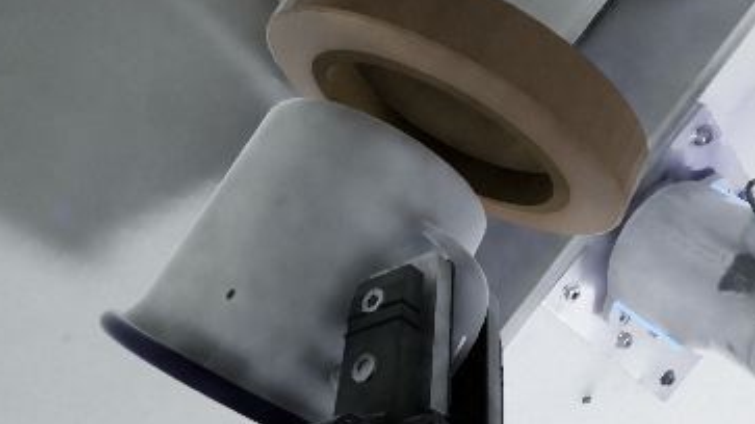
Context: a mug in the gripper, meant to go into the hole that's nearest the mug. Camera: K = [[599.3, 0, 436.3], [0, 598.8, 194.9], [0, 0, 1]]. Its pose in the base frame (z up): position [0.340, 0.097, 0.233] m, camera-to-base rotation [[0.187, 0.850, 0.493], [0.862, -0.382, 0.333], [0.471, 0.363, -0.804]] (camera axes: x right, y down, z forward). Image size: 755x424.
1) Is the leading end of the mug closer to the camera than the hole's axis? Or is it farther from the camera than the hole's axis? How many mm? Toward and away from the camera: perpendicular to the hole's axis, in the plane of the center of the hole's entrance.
Unclear from this view: somewhere between 0.0 mm and 10.0 mm farther. A closer look or another angle would help.
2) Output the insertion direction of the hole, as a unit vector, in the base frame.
[-0.53, 0.80, -0.27]
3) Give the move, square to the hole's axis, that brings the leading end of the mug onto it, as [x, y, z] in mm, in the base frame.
[2.1, 5.7, 12.8]
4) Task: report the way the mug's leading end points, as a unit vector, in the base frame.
[-0.46, 0.81, -0.36]
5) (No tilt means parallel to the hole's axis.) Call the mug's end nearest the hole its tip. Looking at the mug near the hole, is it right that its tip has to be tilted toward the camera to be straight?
Yes
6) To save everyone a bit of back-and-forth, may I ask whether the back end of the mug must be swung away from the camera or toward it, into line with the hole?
Away
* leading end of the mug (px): (382, 167)
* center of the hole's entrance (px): (437, 141)
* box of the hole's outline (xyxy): [326, 61, 553, 205]
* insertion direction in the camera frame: [0.47, -0.86, 0.23]
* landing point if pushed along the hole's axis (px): (404, 130)
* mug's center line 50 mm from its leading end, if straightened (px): (306, 300)
